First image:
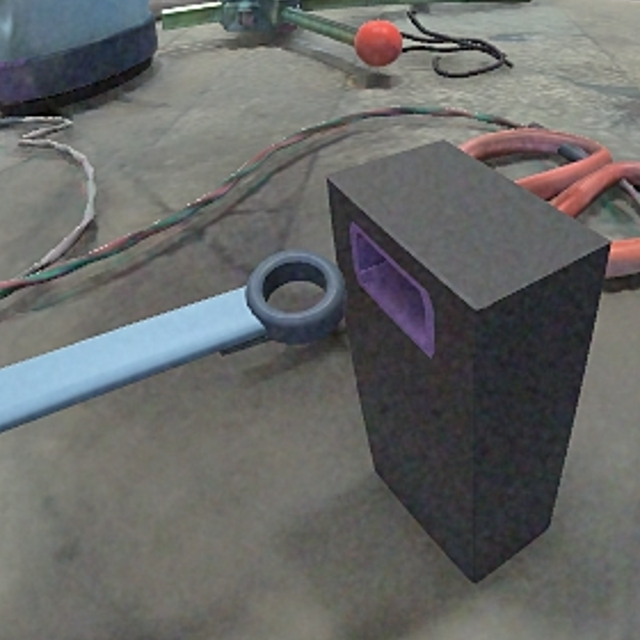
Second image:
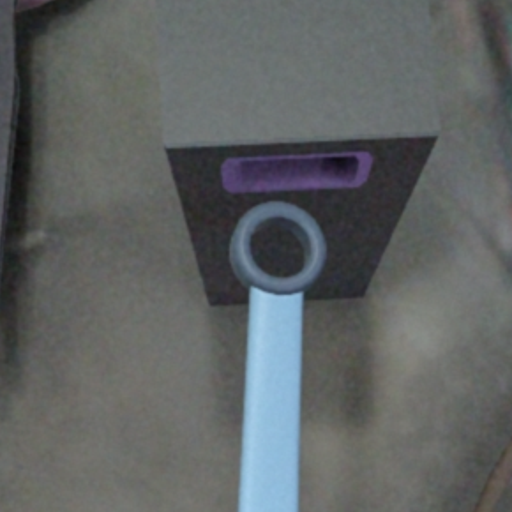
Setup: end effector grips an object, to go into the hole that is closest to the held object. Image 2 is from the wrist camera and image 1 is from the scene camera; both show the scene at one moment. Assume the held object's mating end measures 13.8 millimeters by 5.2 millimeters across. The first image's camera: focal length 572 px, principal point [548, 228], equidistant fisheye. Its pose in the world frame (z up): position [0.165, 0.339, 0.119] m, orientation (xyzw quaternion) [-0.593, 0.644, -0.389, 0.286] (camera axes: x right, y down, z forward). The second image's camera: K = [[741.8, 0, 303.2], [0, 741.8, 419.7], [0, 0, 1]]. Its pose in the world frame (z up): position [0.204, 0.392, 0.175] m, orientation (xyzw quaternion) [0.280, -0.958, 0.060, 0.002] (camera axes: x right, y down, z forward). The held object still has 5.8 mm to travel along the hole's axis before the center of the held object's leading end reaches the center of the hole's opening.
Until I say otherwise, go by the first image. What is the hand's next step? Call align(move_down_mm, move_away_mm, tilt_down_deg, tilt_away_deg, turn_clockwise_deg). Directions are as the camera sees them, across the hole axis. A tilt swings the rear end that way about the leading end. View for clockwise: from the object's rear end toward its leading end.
align(3.5, -0.9, 4, -5, -11)
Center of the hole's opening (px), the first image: [388, 287]
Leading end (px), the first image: [342, 280]
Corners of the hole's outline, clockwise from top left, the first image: [355, 229], [424, 295], [426, 349], [360, 281]
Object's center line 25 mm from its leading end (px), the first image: [172, 339]
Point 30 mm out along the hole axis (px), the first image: [191, 373]
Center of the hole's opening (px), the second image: [296, 173]
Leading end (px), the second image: [279, 205]
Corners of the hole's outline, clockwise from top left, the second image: [233, 161], [361, 155], [353, 184], [236, 190]
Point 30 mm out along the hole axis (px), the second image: [311, 370]
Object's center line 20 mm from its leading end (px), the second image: [274, 340]
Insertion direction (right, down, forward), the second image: [-0.07, -0.99, 0.11]
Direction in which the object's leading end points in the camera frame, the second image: [0.03, -0.99, 0.10]
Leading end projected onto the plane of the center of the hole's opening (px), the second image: [277, 168]
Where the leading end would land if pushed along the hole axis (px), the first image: [377, 265]

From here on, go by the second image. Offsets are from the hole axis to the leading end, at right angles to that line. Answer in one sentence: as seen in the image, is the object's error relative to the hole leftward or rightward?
Its error is leftward.

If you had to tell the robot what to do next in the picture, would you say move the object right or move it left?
I'd say move it right.

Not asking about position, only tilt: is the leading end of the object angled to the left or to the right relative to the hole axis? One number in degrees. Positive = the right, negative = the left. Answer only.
6
